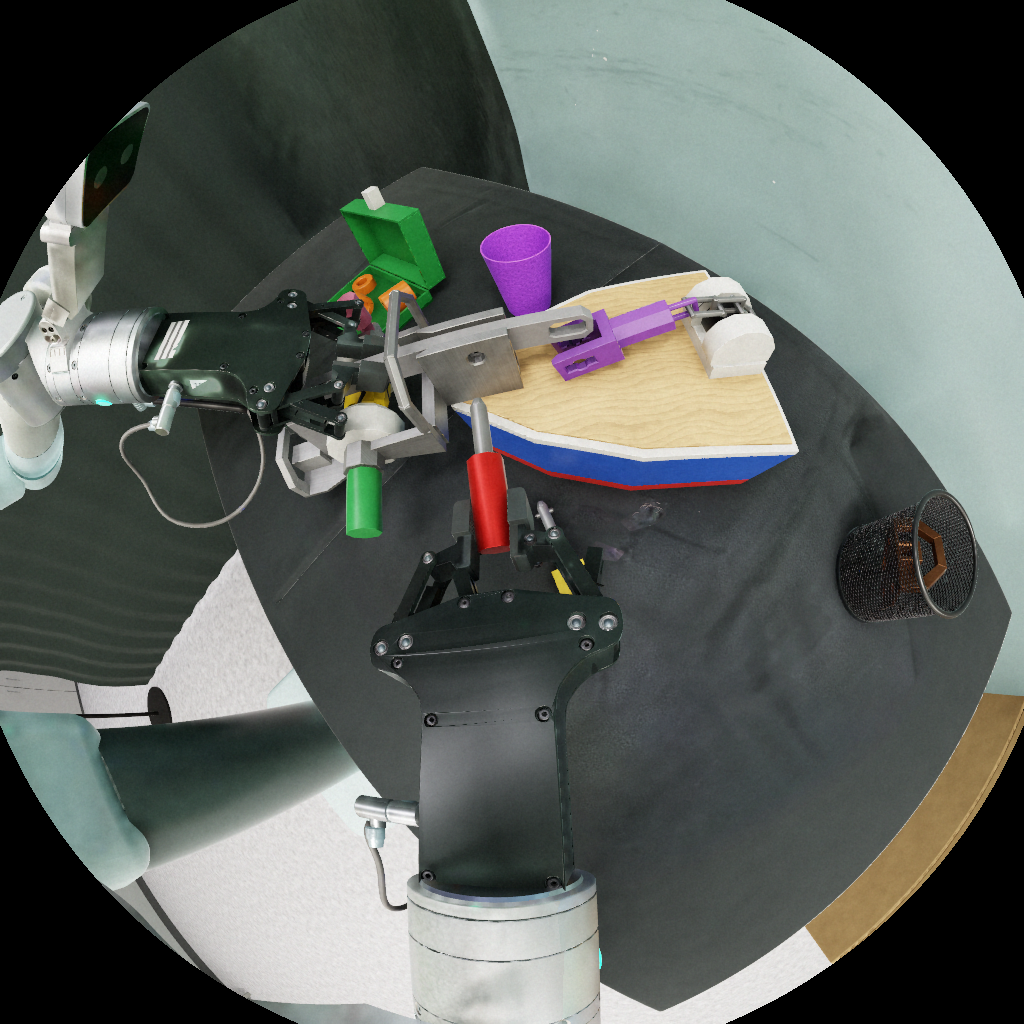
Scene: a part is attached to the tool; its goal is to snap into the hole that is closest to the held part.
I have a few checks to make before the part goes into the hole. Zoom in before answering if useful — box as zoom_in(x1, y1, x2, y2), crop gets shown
zoom_in(410, 320, 570, 480)
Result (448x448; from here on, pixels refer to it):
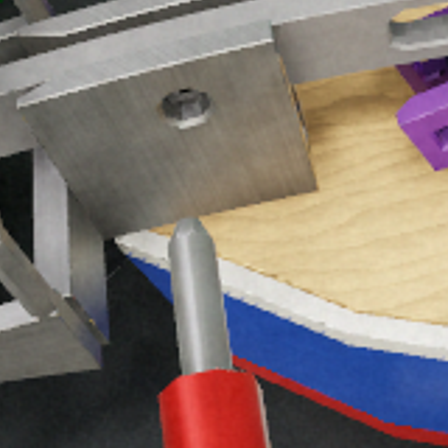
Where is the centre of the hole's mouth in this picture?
(186, 108)
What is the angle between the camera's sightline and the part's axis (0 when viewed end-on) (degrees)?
57°
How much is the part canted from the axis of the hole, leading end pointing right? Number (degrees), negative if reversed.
-1
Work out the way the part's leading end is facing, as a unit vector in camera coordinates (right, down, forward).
[-0.14, -0.95, 0.27]
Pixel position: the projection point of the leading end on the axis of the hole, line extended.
(198, 228)
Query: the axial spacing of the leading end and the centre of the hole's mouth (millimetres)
29 mm
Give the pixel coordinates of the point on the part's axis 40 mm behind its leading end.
(215, 427)
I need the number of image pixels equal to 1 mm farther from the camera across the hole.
3.3
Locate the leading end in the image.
(188, 222)
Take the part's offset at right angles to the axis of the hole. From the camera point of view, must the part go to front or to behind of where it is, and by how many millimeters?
To behind, 2 mm
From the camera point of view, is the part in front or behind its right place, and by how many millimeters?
In front, 2 mm
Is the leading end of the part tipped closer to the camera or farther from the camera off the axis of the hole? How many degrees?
Closer, 1°
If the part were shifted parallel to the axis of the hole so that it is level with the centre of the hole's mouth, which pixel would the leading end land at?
(177, 101)
